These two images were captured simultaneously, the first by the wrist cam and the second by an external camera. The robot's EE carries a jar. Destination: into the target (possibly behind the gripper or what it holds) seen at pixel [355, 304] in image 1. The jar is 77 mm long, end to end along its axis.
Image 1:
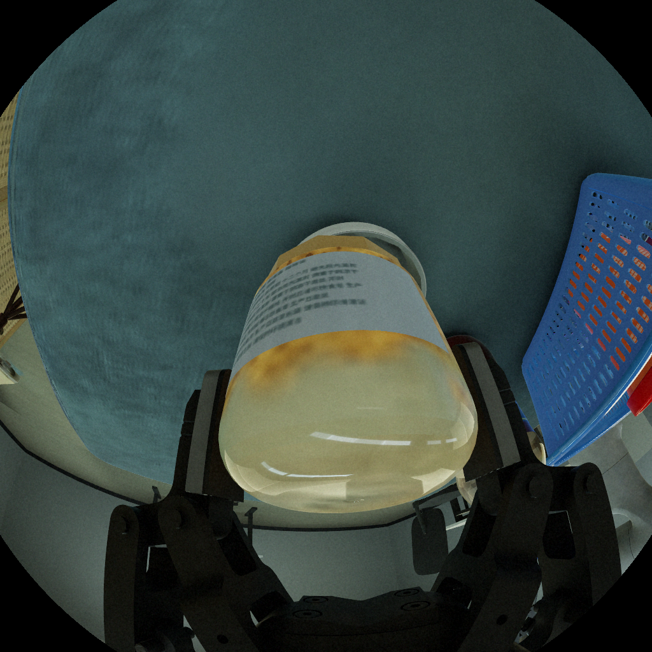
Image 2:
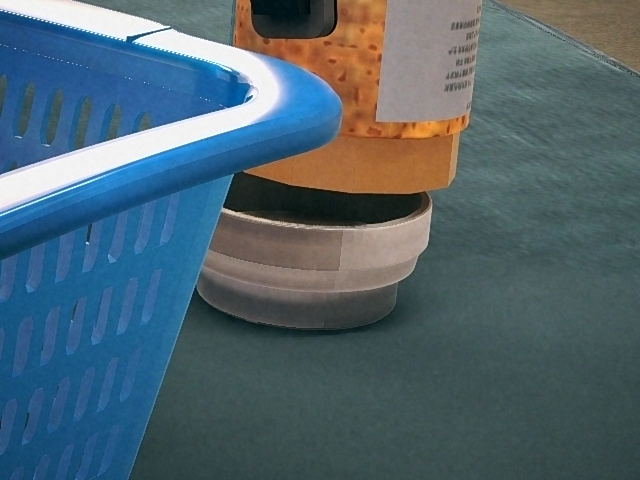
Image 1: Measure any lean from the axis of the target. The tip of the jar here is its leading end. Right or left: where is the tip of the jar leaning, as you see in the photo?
right
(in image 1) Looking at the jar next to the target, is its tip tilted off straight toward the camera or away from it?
Its tip is tilted off toward the camera.
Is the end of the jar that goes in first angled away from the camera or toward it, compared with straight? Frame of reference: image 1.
toward
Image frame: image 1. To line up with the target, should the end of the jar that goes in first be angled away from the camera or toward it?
away
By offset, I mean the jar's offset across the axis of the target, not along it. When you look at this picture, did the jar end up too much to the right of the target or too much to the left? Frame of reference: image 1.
left
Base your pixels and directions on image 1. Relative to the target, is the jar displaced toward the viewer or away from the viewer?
Toward the viewer
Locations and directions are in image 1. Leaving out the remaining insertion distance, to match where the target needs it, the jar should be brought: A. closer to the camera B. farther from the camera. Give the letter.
B
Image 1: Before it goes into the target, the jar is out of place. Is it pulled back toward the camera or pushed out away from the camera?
Pulled back
